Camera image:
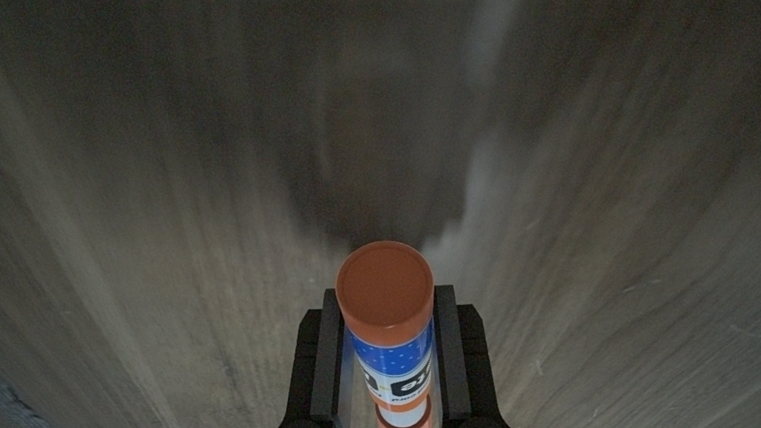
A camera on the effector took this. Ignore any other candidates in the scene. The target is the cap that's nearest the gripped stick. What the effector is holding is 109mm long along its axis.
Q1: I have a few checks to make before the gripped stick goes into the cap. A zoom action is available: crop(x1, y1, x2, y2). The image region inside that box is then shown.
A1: crop(300, 248, 480, 428)
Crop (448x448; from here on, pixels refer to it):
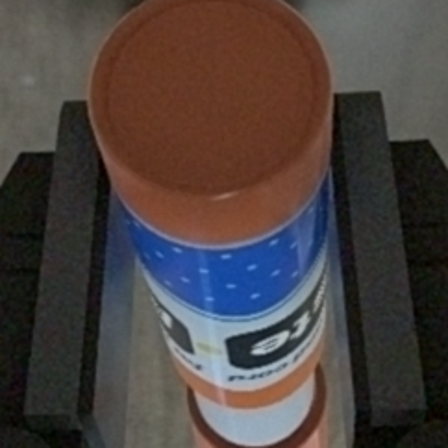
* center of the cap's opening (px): [256, 389]
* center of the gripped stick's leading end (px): [254, 382]
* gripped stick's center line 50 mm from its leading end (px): [239, 285]
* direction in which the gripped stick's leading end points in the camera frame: [0.08, 0.59, 0.80]
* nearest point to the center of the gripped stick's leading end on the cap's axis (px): [254, 372]
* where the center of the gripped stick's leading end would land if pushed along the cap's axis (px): [255, 399]
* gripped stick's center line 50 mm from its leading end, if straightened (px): [236, 227]

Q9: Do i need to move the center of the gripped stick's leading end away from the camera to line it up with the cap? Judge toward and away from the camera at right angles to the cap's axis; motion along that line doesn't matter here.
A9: yes

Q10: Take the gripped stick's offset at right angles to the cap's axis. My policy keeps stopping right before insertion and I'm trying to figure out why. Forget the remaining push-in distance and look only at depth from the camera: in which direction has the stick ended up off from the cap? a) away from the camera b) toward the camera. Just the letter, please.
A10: b

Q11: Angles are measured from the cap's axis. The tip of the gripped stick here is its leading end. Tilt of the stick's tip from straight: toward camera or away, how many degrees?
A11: Away, 10°

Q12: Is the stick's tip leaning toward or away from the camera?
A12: It's leaning away from the camera.
